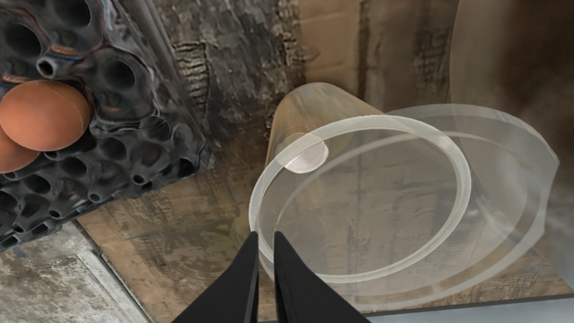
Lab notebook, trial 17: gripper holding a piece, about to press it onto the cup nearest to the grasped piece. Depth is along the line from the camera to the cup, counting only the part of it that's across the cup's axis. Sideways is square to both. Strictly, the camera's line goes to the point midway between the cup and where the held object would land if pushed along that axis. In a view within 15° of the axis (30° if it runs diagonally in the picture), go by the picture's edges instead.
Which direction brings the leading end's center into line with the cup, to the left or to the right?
left
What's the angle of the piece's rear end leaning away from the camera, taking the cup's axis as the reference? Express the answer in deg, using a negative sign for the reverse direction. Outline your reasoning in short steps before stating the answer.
If it were straight, the piece would be seen about 51° from end-on
It's seen about 54° from end-on
Its rear end leans 54 - 51 = 3° further from the camera, so its leading end points nearer to the camera
Answer: 3
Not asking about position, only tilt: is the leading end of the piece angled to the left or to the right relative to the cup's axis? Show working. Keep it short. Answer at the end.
Leading end at [390, 233]
10 mm back along its center line: [399, 254]
If it were straight, that would be at [400, 252]
The difference has a component of 1.1 px to the left
At about 2.77 px/mm, that's 1.1 / 2.77 = 0.4 mm
Its rear end leans asin(0.4 / 10) = 2° that way, so its leading end points to the right
Answer: right
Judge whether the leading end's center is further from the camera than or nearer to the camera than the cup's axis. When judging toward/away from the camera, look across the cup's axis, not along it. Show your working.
Leading end at [390, 233], cup at [355, 219]
Gap along the axis ≈ 22.4 mm
Pushed straight on, it lands at [371, 200]
Its miss has a component of 12.4 px nearer to the camera
Scale that way ≈ 1.47 px/mm
Offset = 12.4 / 1.47 = 8.4 mm
Answer: nearer
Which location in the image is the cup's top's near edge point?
[312, 134]
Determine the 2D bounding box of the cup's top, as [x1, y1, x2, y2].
[249, 117, 473, 284]
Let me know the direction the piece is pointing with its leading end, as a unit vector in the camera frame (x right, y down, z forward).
[0.01, -0.63, 0.78]
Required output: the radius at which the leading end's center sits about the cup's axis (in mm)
13.9 mm
